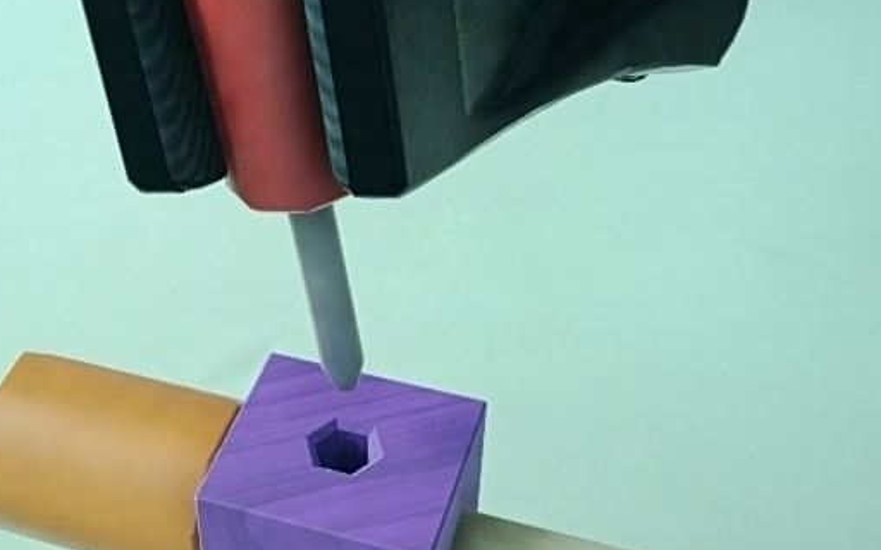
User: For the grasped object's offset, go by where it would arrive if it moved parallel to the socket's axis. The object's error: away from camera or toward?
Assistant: Away from the camera.
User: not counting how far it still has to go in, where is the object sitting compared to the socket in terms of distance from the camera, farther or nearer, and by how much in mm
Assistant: farther, 3 mm
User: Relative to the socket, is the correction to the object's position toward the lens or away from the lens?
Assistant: Toward the lens
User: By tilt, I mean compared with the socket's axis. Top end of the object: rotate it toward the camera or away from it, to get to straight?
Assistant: Toward
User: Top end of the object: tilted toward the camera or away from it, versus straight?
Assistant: Away
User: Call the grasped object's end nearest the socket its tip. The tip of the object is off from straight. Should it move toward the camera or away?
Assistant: away
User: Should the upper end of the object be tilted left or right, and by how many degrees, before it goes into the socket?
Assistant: Right, 9 degrees
